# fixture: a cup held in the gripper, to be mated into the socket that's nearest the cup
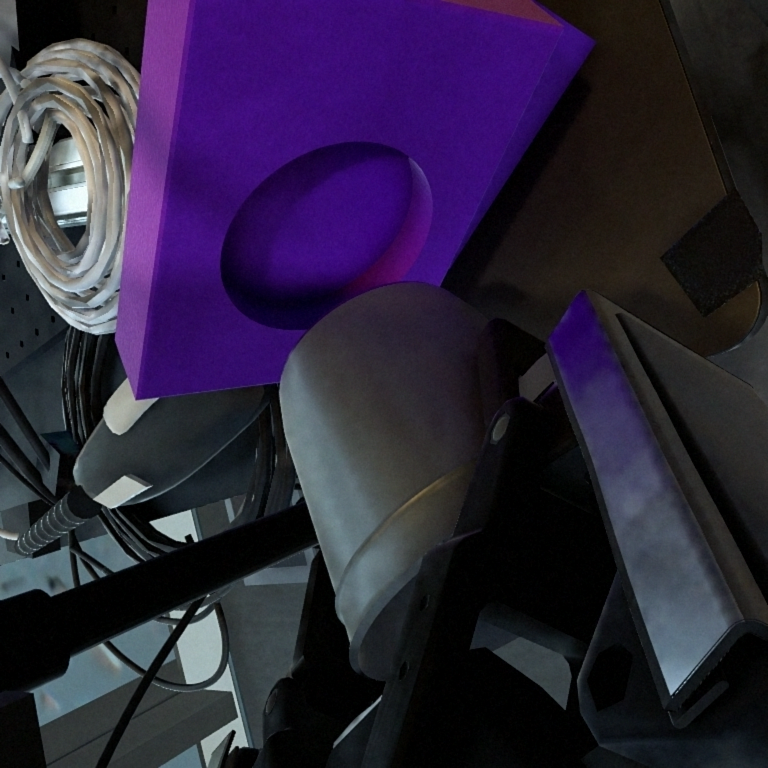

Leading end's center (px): (374, 361)
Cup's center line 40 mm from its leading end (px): (443, 471)
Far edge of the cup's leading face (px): (406, 409)
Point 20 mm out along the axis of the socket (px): (361, 291)
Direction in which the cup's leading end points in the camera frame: [-0.43, -0.68, 0.59]
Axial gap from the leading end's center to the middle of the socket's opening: 33.2 mm
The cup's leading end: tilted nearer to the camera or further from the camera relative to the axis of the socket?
Further
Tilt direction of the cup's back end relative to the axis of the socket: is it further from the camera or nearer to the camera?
Nearer
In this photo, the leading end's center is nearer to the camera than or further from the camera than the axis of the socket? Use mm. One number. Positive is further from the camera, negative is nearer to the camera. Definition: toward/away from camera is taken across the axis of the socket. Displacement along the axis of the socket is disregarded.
12.8
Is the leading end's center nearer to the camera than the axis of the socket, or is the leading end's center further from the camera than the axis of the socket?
Further
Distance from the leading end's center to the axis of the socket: 14.6 mm
